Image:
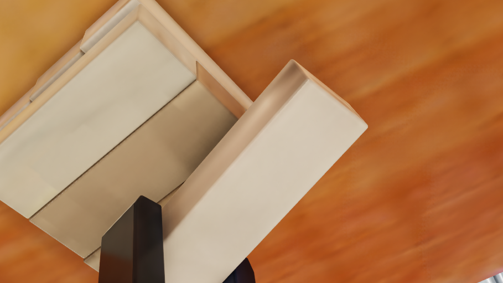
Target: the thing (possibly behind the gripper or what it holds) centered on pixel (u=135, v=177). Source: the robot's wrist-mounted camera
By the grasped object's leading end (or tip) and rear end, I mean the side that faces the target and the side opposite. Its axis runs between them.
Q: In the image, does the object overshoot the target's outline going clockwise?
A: No.
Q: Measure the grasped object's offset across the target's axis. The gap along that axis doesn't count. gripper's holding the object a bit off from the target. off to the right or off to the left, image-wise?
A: to the right
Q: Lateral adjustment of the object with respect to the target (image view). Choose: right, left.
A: Left
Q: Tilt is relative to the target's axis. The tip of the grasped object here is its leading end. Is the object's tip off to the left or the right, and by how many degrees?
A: The left, 7°
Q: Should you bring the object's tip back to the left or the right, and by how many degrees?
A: The right, 7°
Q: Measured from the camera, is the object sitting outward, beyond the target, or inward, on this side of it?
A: Inward
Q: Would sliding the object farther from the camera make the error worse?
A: No
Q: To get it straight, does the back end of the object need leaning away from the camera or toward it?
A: Away from the camera
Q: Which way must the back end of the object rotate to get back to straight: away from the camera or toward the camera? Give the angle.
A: Away from the camera, 3°
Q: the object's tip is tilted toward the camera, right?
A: no
